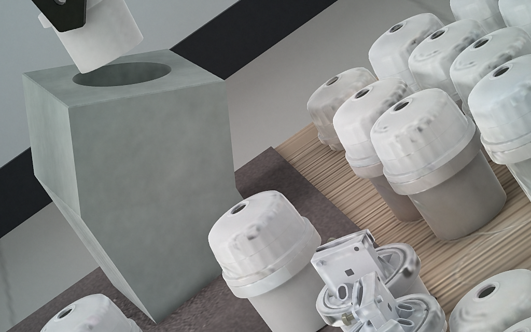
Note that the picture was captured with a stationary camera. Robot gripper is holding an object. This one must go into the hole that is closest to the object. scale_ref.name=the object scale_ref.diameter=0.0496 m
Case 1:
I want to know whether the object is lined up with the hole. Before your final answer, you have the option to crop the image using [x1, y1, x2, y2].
[0, 0, 230, 230]
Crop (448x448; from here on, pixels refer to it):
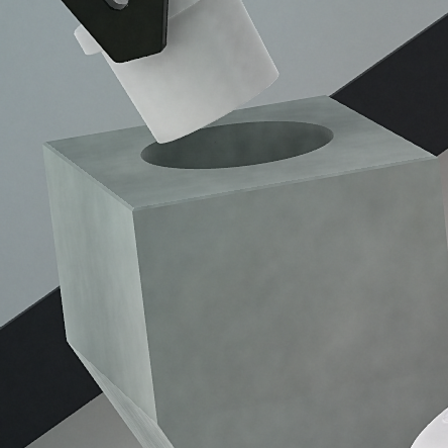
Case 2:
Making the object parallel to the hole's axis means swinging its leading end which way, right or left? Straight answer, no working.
left
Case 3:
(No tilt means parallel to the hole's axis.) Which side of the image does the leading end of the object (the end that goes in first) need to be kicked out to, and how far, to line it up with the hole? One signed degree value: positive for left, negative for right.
23°
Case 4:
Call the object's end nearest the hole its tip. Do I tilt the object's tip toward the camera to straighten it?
No.
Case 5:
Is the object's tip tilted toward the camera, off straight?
Yes.
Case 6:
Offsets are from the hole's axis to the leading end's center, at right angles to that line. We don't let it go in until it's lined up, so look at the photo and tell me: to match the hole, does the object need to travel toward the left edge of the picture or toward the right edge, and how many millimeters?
Toward the right edge, 4.1 mm
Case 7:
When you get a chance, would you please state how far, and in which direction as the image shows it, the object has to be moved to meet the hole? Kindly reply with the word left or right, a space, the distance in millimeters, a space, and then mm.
right 4.1 mm
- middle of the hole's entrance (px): (237, 144)
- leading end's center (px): (218, 108)
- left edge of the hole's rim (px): (140, 155)
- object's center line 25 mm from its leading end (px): (174, 31)
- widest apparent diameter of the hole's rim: 194 px
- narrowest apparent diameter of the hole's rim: 43 px
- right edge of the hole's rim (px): (333, 134)
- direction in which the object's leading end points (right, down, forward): [0.48, 0.85, 0.22]
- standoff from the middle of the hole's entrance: 10.9 mm
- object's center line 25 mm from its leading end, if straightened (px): (208, 21)
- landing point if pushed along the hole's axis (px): (222, 146)
